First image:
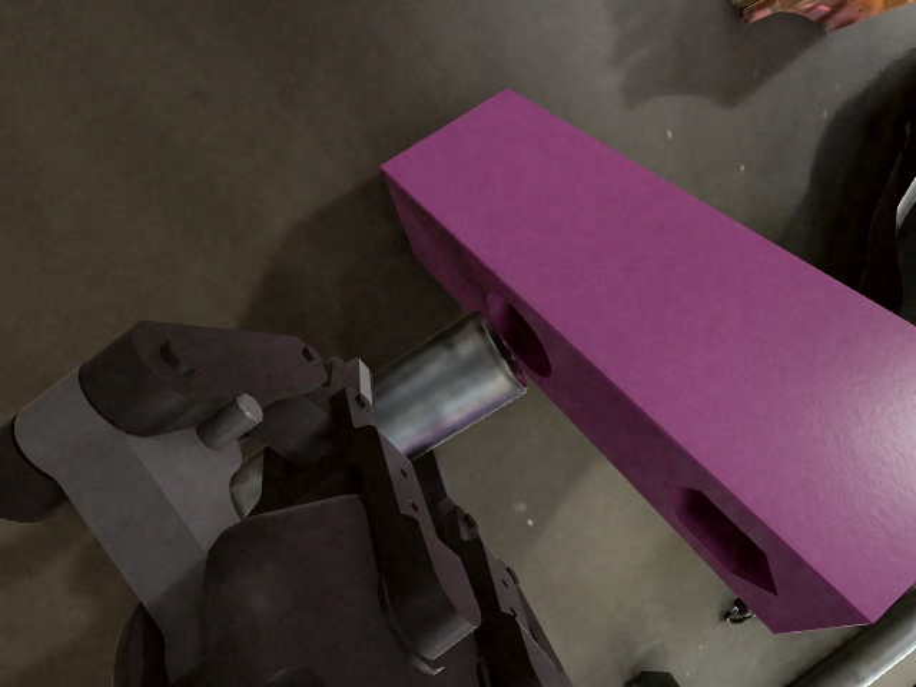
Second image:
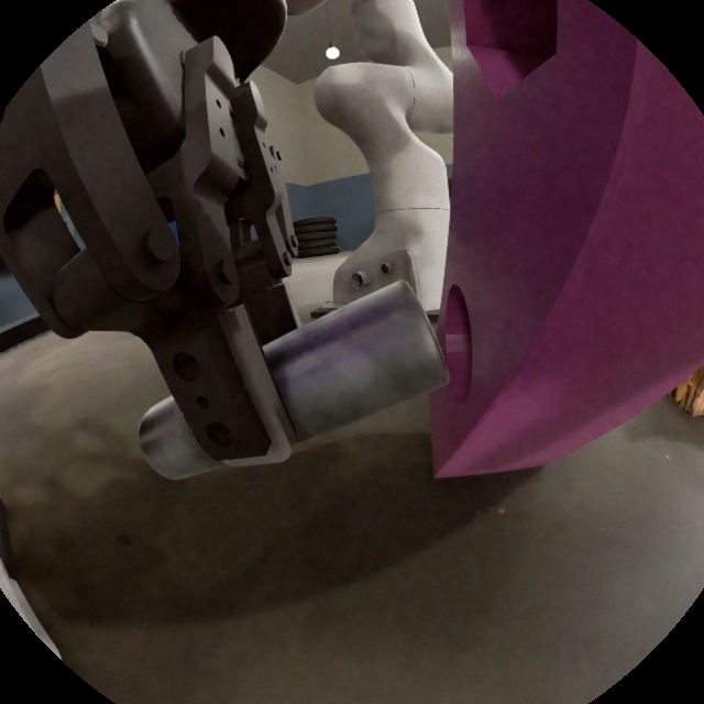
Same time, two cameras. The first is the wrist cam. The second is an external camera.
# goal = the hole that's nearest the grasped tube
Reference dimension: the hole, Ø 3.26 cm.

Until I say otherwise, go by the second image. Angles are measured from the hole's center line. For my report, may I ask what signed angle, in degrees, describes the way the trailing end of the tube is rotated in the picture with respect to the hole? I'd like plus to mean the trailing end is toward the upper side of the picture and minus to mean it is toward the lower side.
-21°
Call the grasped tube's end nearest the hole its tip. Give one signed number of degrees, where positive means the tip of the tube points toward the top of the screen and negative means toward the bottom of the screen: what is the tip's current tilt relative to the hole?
21
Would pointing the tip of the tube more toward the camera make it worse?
Yes
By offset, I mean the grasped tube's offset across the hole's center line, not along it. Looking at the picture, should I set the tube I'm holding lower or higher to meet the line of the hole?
lower
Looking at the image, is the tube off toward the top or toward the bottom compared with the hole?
It's off toward the top of the image.
